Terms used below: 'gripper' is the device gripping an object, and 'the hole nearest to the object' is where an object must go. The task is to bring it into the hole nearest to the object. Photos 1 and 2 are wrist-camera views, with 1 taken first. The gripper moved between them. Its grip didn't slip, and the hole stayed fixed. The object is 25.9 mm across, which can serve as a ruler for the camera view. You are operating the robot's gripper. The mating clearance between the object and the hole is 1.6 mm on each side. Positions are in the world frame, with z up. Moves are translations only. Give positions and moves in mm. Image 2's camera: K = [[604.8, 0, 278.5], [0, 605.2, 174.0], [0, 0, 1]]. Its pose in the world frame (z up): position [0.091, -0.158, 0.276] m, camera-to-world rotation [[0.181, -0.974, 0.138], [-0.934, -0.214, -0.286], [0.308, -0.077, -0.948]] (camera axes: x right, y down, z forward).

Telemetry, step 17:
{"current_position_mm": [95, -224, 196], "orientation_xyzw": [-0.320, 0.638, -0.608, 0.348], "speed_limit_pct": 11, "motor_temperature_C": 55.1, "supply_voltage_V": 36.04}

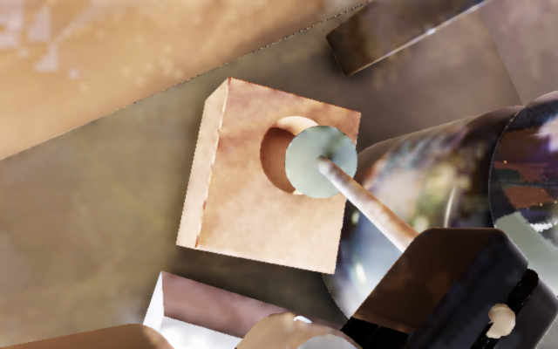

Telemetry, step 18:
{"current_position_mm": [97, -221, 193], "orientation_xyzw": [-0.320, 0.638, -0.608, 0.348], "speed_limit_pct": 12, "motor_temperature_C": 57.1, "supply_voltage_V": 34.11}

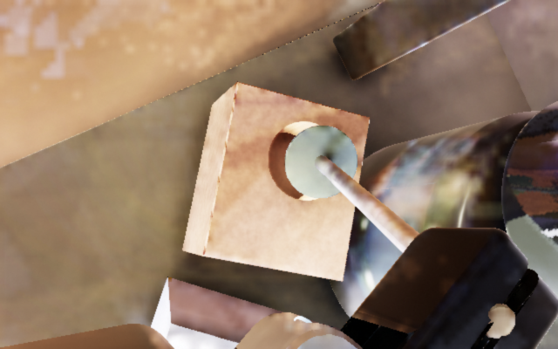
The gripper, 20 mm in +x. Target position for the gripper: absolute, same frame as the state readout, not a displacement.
[117, -221, 193]
